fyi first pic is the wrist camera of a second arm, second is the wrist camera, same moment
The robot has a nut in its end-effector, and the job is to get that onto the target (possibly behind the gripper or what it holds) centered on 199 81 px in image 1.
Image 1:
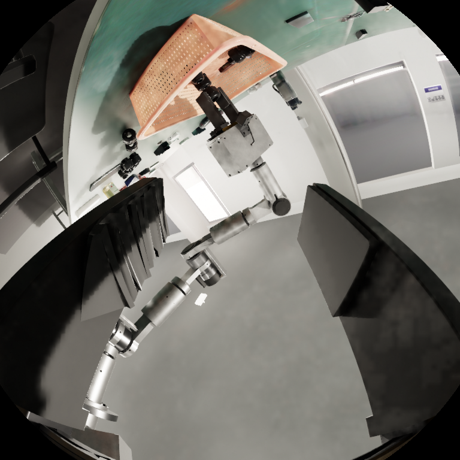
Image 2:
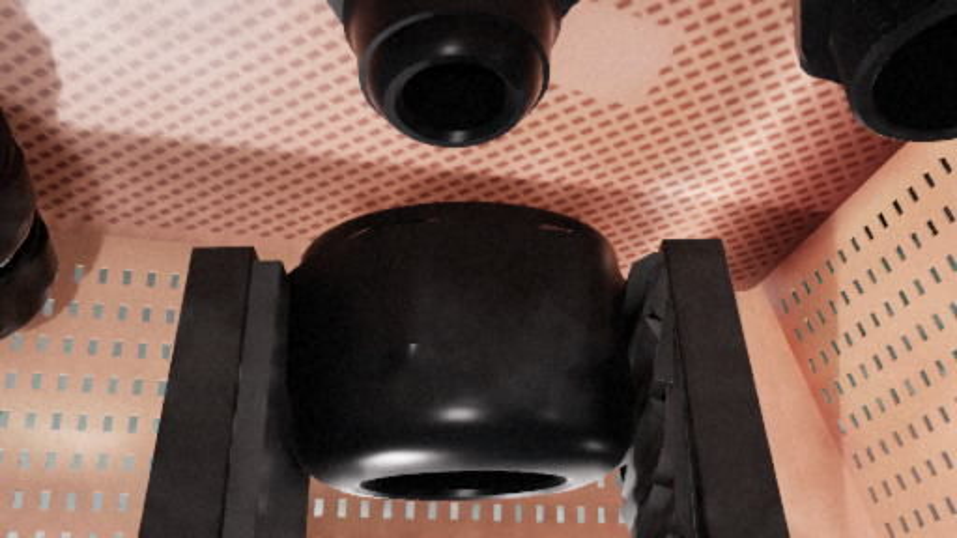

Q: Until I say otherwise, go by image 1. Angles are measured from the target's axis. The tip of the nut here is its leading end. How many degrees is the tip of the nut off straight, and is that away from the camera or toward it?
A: 5°, away from the camera
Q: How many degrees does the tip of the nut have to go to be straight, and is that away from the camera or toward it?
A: 5°, toward the camera
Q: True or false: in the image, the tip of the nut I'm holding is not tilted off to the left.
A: False
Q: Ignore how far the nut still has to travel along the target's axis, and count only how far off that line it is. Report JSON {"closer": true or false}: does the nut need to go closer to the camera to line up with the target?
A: {"closer": true}
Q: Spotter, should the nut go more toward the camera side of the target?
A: Yes
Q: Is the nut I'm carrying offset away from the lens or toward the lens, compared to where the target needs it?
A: It's offset away from the lens.
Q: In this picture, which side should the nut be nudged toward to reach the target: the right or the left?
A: It should be nudged toward the right.
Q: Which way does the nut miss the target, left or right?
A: left
